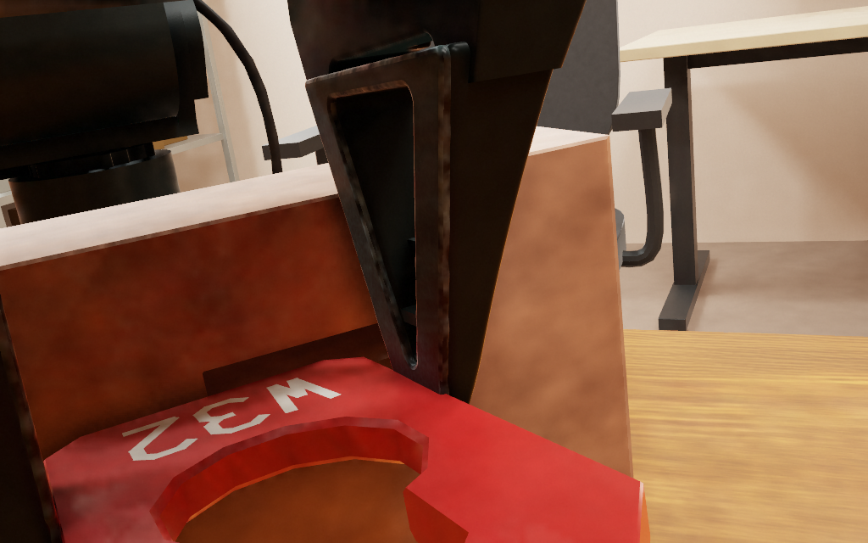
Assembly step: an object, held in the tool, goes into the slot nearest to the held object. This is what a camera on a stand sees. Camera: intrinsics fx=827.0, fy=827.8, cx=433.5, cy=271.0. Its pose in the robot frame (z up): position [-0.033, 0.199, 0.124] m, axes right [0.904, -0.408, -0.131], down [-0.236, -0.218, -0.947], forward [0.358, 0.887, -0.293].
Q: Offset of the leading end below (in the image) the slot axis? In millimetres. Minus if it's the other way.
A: 5.6
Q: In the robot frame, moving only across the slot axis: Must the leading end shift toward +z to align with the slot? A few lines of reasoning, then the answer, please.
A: Move to the right ≈ 28.2 mm, along [0.99, 0.00, -0.14]
Move toward the bottom of the picture ≈ -5.6 mm, along [-0.14, 0.00, -0.99]
z: 28.2 × -0.14 + -5.6 × -0.99 = 1.6 mm
Answer: Yes
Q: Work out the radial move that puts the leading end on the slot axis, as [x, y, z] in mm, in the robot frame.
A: [28.7, 0.0, 1.5]
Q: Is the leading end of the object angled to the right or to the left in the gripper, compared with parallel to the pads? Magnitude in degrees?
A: 0°
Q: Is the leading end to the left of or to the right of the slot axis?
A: Left
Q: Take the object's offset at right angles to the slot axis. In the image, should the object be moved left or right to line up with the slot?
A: Right
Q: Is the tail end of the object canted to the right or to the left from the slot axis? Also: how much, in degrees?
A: Right, 5°
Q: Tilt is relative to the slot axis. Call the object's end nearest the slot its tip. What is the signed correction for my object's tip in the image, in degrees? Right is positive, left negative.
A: 5°
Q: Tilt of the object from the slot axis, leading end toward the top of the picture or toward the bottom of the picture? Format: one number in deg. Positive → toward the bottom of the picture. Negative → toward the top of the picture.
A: 7
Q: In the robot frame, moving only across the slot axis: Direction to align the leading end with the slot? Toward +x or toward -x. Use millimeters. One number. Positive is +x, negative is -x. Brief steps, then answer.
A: Move to the right ≈ 28.2 mm, along [0.99, 0.00, -0.14]
Move toward the bottom of the picture ≈ -5.6 mm, along [-0.14, 0.00, -0.99]
x: 28.2 × 0.99 + -5.6 × -0.14 = 28.7 mm
Answer: 28.7
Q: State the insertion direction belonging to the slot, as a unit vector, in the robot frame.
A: [0.00, 1.00, 0.00]
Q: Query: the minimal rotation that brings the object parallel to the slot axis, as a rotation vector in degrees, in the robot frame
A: [6, 0, -6]
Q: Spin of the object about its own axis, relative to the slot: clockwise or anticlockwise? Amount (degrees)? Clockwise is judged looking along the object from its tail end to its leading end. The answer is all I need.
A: Clockwise, 1°
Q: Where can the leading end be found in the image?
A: (213, 413)
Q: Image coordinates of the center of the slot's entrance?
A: (350, 350)
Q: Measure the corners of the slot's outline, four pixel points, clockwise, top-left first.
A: (202, 372), (474, 295), (479, 330), (211, 410)
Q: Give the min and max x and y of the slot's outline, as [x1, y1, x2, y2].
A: [202, 295, 479, 410]
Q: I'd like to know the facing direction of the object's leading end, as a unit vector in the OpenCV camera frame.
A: [-0.48, -0.09, 0.87]
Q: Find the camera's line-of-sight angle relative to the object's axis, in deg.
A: 20°
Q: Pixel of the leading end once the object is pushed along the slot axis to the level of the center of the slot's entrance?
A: (206, 398)
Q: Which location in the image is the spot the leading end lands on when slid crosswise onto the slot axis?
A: (362, 362)
